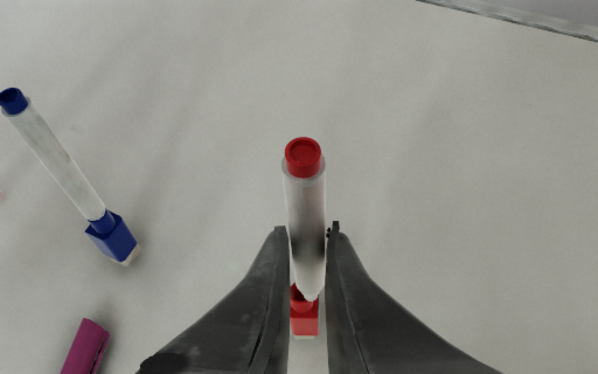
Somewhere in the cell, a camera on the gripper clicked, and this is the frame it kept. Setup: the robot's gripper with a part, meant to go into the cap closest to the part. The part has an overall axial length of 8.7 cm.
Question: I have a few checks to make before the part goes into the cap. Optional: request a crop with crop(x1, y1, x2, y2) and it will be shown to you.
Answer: crop(250, 244, 380, 374)
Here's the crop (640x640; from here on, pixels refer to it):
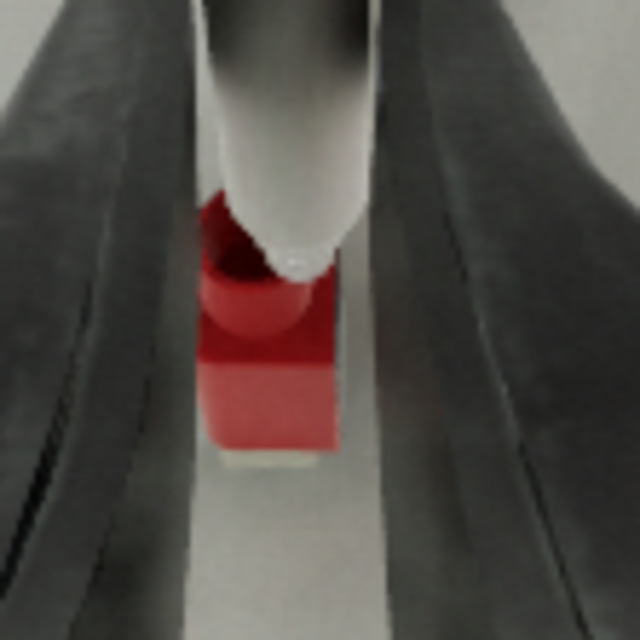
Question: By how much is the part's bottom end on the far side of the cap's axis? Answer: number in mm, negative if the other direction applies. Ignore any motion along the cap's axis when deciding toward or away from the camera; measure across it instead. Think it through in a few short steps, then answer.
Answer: Bottom at [301, 267], cap at [250, 235]
Gap along the axis ≈ 16.0 mm
Pushed straight in, it lands at [307, 345]
Its miss has a component of 115.7 px nearer to the camera
Scale that way ≈ 12.66 px/mm
Offset = 115.7 / 12.66 = 9.1 mm
So: -9.1
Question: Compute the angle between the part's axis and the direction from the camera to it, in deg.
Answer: 20
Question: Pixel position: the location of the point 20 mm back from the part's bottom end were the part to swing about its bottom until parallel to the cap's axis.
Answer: [291, 152]
